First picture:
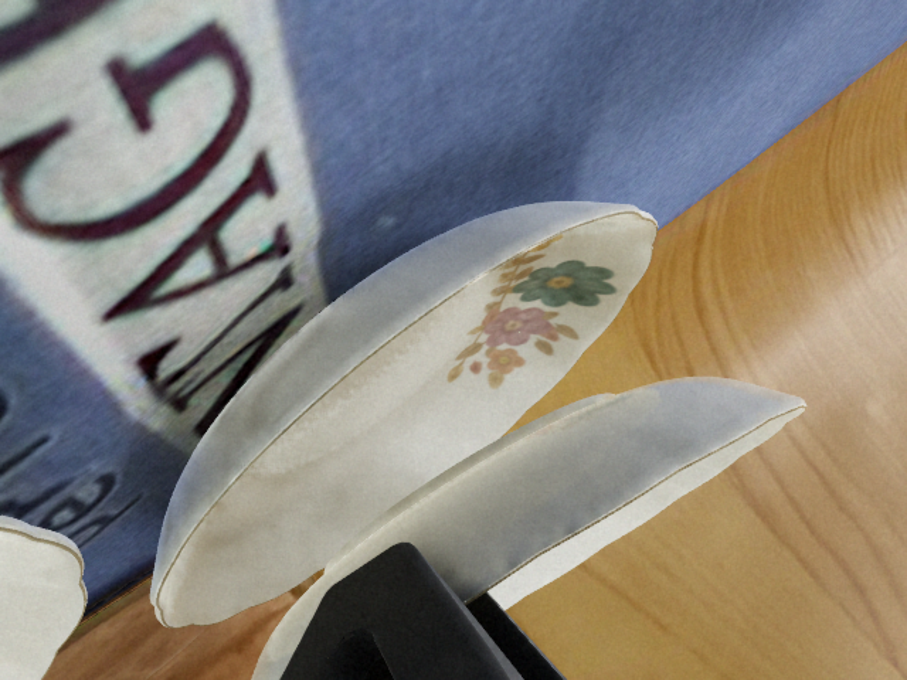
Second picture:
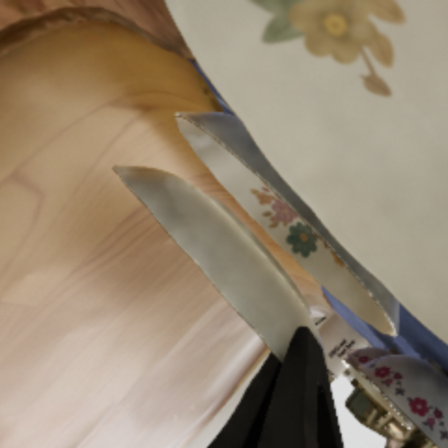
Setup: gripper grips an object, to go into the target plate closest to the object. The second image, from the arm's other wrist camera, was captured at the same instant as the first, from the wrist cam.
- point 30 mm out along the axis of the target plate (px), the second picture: x=229, y=286
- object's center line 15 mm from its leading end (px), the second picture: x=228, y=281
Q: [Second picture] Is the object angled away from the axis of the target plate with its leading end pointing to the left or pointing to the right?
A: right
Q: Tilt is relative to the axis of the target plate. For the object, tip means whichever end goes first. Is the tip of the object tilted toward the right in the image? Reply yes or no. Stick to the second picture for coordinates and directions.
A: yes
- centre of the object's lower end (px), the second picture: x=257, y=256
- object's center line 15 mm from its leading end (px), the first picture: x=517, y=559
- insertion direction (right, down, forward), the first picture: [-0.62, -0.73, 0.27]
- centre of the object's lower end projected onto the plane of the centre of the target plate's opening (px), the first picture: x=427, y=430
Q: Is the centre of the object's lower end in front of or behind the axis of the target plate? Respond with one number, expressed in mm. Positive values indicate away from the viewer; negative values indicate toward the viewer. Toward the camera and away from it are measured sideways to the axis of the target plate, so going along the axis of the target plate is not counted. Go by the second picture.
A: 0.5
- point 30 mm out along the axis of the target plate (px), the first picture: x=529, y=557
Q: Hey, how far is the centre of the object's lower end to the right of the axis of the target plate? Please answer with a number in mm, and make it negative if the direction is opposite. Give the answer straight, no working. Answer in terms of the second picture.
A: -0.4
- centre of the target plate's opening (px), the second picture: x=283, y=232
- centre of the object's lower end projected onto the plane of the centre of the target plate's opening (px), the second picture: x=282, y=231
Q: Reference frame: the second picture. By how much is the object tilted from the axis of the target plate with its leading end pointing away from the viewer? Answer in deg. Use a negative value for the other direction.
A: 7
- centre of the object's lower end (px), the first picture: x=474, y=488
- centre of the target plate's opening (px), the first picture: x=426, y=430
